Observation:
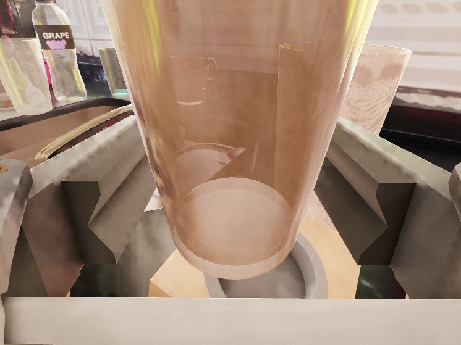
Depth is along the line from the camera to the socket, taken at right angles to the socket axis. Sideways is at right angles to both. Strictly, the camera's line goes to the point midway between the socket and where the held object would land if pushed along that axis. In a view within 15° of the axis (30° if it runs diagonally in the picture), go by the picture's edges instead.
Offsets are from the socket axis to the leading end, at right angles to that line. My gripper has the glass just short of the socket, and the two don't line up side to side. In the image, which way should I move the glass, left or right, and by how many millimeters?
Right, 22.7 mm
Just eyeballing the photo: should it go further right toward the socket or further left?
It should go further right.
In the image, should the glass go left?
No
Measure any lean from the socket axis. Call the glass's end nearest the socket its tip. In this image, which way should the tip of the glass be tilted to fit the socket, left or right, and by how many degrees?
Left, 16 degrees
